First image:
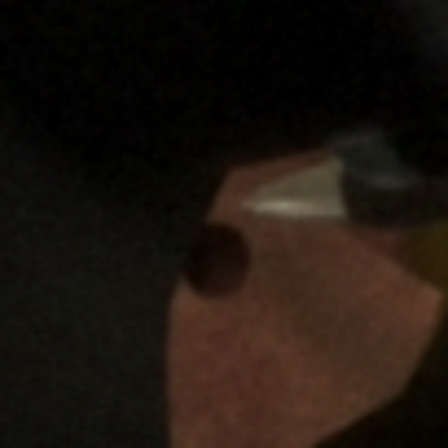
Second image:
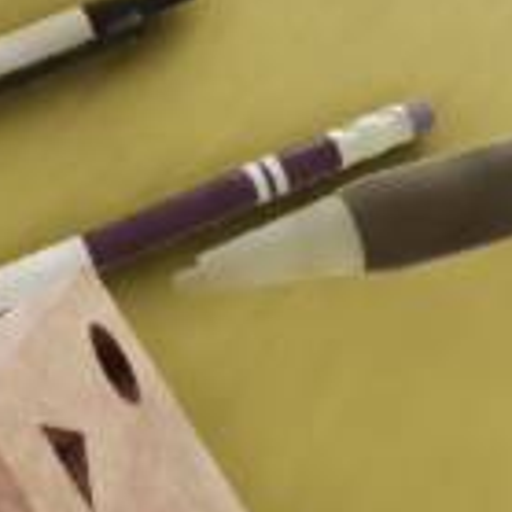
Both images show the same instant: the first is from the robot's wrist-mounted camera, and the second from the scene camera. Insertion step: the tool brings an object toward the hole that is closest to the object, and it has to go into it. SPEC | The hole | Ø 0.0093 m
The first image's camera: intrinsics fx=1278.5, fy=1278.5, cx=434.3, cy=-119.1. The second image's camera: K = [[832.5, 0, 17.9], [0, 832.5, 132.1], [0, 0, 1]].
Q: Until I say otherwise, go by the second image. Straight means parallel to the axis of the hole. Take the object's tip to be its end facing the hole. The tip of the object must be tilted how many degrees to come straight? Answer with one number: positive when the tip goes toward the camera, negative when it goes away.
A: -13°
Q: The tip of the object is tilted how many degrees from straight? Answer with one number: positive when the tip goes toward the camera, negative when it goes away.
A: +13°
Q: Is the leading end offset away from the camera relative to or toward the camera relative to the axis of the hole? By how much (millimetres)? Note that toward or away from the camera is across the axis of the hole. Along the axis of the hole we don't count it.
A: away, 4.3 mm
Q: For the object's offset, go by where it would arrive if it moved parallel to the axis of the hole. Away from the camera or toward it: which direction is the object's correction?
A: Toward the camera.
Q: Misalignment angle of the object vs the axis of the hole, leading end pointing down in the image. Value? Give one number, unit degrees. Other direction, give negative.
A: -13
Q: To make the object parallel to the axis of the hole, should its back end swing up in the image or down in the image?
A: up
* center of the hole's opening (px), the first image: (216,260)
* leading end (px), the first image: (245,204)
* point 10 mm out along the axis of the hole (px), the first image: (253,255)
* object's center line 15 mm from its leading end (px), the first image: (339,190)
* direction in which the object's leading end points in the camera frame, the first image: [-0.80, 0.24, 0.55]
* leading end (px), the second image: (173,281)
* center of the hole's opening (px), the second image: (115,363)
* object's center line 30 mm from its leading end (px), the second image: (455,200)
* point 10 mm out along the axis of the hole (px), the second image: (198,316)
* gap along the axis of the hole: 8.8 mm
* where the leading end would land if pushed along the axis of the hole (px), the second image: (104,321)
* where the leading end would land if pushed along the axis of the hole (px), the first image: (212,210)
